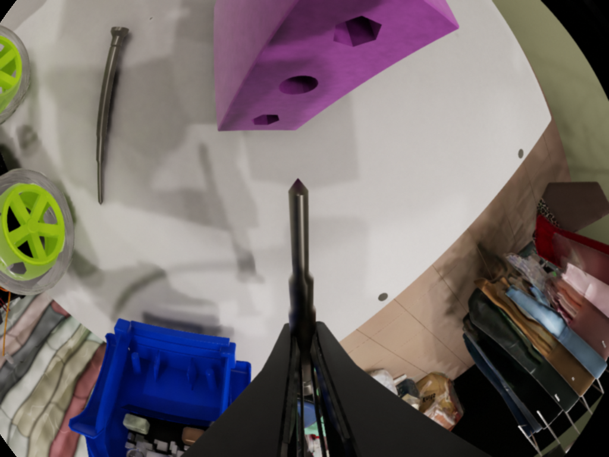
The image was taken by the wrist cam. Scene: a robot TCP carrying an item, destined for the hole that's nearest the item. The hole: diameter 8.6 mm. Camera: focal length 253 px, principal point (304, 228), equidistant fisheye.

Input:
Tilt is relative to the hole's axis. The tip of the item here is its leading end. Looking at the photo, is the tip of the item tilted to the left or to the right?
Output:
To the right.
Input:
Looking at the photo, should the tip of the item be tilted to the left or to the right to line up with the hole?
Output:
To the left.
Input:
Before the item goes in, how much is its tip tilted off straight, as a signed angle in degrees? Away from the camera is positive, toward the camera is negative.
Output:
-30°
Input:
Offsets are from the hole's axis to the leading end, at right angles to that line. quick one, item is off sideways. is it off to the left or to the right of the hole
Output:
to the left
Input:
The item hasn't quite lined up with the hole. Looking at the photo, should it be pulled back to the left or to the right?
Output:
It should be pulled back to the right.
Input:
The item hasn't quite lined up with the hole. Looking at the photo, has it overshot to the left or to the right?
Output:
It has overshot to the left.
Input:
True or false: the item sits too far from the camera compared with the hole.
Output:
True
